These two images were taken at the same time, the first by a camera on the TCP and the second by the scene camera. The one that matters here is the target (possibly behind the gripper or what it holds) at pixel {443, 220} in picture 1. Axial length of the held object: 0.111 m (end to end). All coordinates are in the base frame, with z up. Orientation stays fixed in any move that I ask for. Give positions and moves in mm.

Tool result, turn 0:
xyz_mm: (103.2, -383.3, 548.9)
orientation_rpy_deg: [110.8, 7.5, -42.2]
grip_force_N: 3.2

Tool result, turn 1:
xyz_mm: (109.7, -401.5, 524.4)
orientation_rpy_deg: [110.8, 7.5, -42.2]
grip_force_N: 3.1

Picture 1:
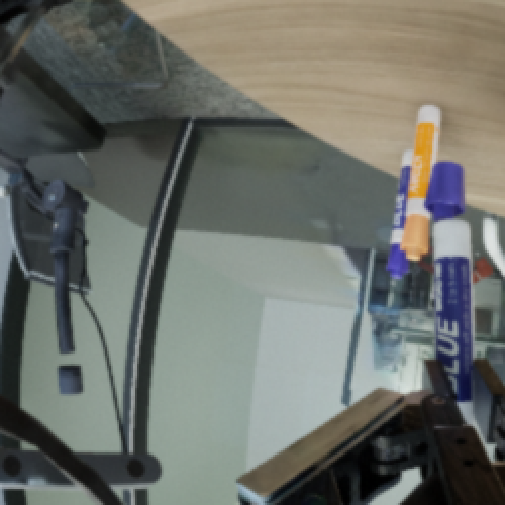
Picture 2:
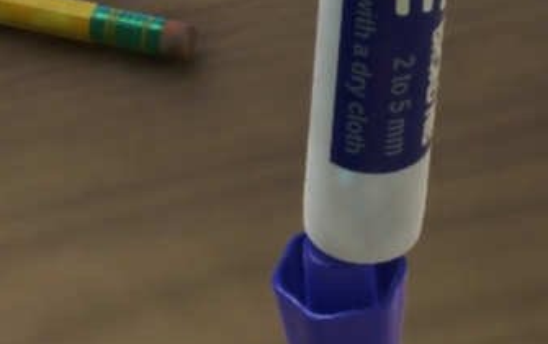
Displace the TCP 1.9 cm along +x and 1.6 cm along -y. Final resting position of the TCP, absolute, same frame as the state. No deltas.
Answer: (128.7, -417.5, 524.4)
